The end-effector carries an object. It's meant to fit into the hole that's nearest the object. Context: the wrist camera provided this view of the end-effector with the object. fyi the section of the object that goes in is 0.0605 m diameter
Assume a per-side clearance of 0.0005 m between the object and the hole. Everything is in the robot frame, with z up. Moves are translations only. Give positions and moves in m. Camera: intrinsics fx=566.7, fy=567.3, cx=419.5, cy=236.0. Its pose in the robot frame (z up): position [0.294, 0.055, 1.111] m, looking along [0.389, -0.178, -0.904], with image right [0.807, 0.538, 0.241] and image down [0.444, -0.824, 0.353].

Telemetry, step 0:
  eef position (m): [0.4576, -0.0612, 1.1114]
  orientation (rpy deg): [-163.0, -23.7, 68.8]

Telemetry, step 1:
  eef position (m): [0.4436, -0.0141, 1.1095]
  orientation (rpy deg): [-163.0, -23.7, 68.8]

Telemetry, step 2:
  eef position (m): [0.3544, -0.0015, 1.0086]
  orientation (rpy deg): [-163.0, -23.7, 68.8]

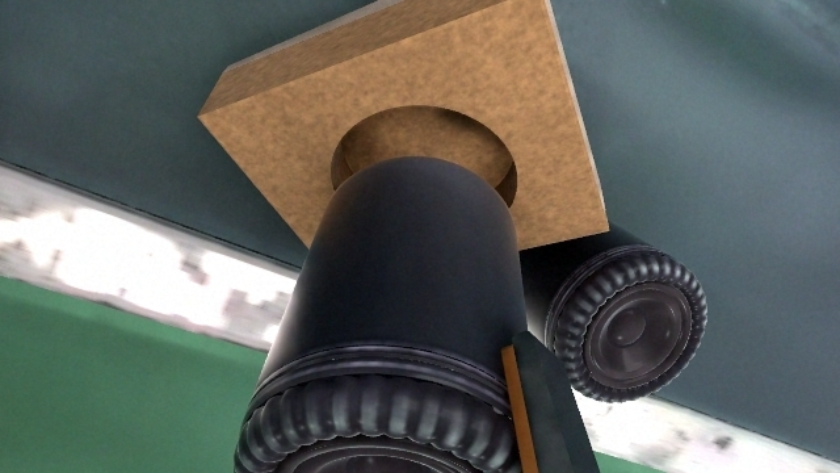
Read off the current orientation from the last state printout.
[-163.0, -23.7, 68.8]
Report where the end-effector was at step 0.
[0.4576, -0.0612, 1.1114]
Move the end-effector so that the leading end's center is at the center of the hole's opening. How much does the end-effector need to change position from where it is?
[-0.0028, 0.0130, -0.0141]
